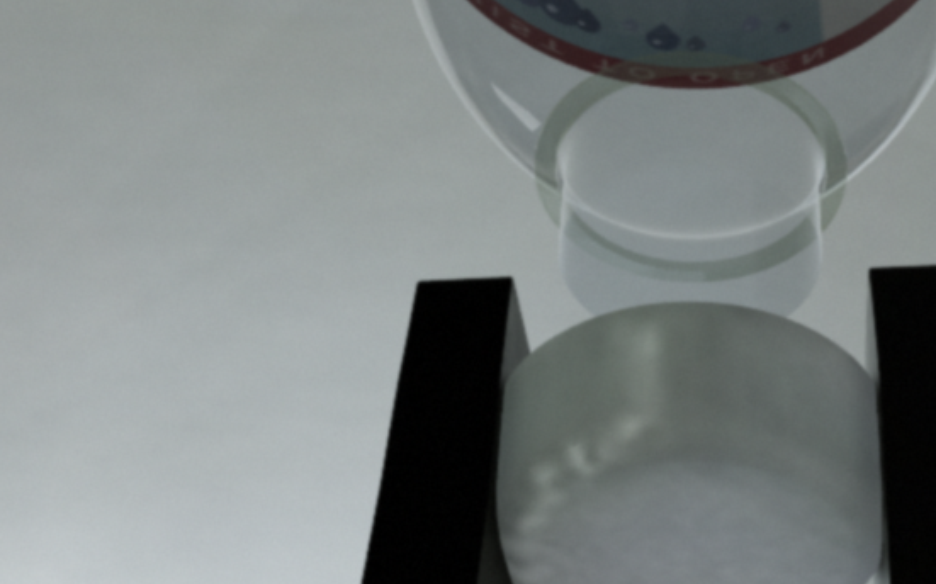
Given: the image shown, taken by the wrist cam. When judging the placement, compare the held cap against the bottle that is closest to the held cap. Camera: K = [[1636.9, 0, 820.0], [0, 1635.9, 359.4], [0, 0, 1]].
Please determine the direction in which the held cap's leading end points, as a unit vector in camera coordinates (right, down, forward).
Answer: [-0.04, -0.76, 0.65]
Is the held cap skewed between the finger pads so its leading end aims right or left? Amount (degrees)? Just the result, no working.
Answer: 0 degrees
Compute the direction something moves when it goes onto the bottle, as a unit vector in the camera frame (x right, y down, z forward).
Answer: [-0.04, -0.77, 0.64]
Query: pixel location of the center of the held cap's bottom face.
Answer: (692, 426)
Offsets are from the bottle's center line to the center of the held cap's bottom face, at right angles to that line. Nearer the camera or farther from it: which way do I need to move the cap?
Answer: Farther from it.
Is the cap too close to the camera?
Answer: Yes.
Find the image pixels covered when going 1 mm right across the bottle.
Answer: 11.8
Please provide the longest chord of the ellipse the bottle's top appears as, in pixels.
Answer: 263 px
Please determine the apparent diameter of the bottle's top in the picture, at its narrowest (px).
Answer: 178 px
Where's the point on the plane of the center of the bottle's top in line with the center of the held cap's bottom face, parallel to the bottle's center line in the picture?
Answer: (694, 209)
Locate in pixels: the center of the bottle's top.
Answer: (690, 260)
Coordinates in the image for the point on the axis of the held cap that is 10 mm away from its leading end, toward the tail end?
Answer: (690, 540)
